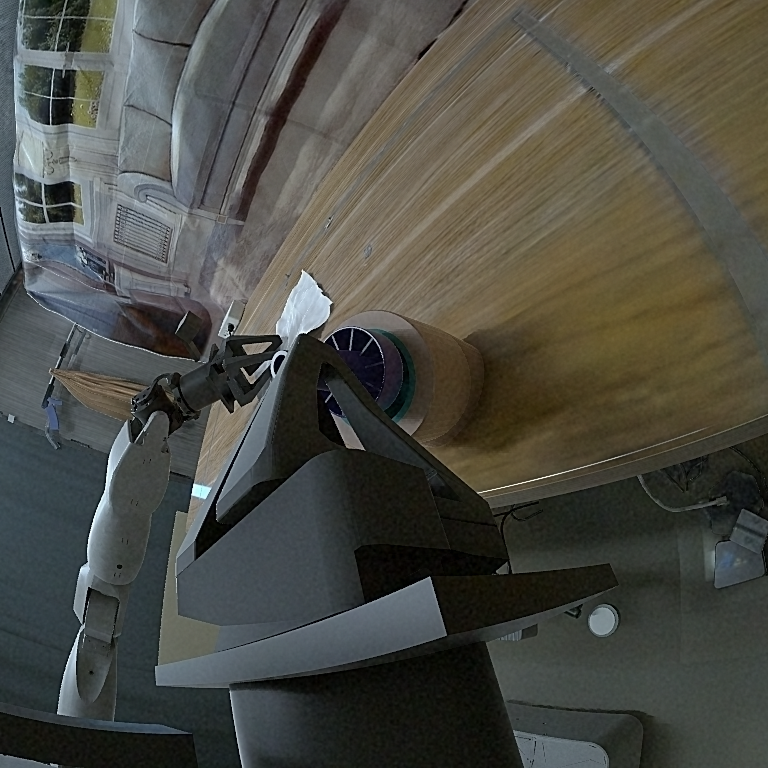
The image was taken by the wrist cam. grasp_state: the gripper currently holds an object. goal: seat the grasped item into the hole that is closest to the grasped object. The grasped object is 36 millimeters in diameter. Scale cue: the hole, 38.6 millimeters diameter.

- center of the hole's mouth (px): (369, 380)
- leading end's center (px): (369, 374)
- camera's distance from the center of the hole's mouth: 16.7 cm
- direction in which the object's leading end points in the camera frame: [0.54, 0.03, 0.84]
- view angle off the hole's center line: 34 deg

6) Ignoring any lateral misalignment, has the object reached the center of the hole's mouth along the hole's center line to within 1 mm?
yes
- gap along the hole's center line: 0.7 mm
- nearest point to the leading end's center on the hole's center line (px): (368, 380)
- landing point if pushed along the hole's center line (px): (370, 374)

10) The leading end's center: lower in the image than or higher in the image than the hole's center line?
higher

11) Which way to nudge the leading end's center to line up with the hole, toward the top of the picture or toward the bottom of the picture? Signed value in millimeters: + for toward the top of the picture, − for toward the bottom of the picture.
-2.8
